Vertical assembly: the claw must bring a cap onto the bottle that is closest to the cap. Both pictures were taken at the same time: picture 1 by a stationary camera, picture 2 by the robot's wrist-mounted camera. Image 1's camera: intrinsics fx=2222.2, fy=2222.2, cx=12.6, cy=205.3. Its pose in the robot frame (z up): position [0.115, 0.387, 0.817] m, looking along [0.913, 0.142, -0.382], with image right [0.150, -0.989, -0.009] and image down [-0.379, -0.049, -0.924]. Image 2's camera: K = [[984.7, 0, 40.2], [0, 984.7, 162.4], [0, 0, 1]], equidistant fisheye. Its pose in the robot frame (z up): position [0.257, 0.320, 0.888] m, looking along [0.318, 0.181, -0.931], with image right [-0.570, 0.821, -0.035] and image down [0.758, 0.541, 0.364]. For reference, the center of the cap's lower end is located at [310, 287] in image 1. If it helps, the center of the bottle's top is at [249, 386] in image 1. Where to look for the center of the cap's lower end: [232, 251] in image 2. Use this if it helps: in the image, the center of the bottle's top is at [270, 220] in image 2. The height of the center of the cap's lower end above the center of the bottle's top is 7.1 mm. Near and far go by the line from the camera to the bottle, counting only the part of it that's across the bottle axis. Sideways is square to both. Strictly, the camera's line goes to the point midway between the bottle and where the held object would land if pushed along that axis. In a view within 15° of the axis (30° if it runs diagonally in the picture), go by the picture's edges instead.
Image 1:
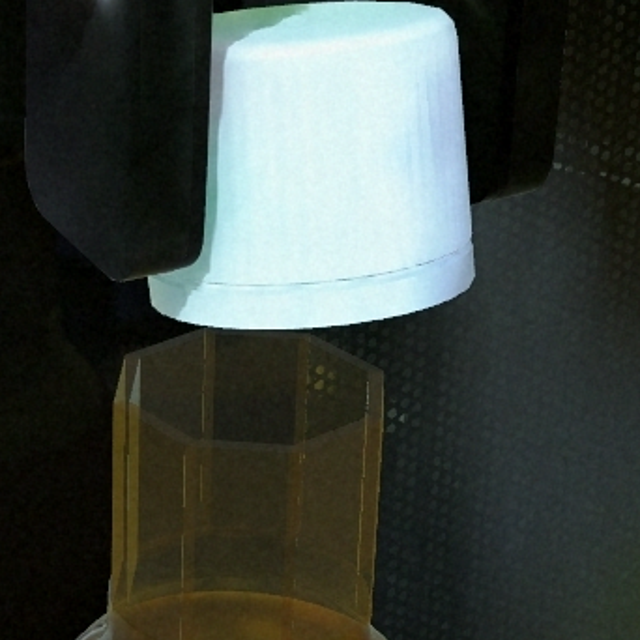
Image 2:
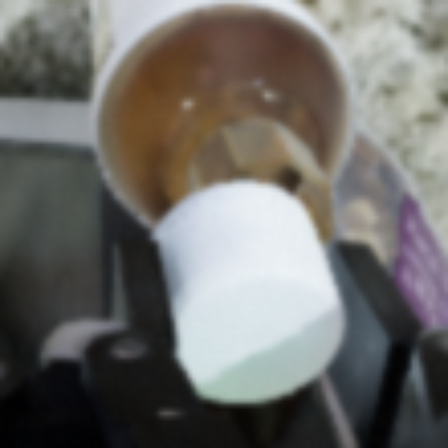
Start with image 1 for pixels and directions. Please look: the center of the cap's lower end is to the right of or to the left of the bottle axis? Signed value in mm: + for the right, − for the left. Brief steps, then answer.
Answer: Leading end at [310, 287], bottle at [249, 386]
Gap along the axis ≈ 7.1 mm
Pushed straight on, it lands at [307, 356]
Its miss has a component of 56.4 px to the right
Scale that way ≈ 10.89 px/mm
Offset = 56.4 / 10.89 = 5.2 mm
So: 5.2
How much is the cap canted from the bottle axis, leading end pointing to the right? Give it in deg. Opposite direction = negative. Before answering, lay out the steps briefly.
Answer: Leading end at [310, 287]
20 mm back along its center line: [293, 74]
If it were straight, that would be at [320, 83]
The difference has a component of 26.5 px to the left
At about 11.2 px/mm, that's 26.5 / 11.2 = 2.4 mm
Its tail end leans asin(2.4 / 20) = 7° that way, so its leading end points to the right
So: 7
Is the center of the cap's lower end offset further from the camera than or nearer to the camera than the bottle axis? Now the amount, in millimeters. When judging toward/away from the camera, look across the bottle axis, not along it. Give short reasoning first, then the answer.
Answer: Image 1: leading end at [310, 287], bottle at [249, 386]
Image 2: leading end at [232, 251], bottle at [270, 220]
Let g be the gap along the axis, d the offset away from image 1's camera, and s the offset to the right in image 1
s ≈ 5.2 mm
In image 1 it looks 9.4 mm out along the axis: 0.89 g + 0.45 d - 0.01 s = 9.4
In image 2 it looks -8.4 mm across the axis (right is positive): -0.86 d - 0.51 s = -8.4
Solving: g = 7.2 mm, d = 6.7 mm
So: further, 6.7 mm
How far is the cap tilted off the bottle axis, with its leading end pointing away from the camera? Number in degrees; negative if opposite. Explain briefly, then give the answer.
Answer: If it were straight, the cap would be seen about 66° from end-on
It's seen about 76° from end-on
Its tail end leans 76 - 66 = 10° further from the camera, so its leading end points nearer to the camera
So: -10
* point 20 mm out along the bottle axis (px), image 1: [256, 183]
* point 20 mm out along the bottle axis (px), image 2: [290, 270]
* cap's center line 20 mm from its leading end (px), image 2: [245, 327]
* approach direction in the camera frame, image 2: [0.03, -0.36, 0.93]
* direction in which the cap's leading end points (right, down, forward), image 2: [0.04, -0.56, 0.83]
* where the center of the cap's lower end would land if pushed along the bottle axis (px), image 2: [226, 233]
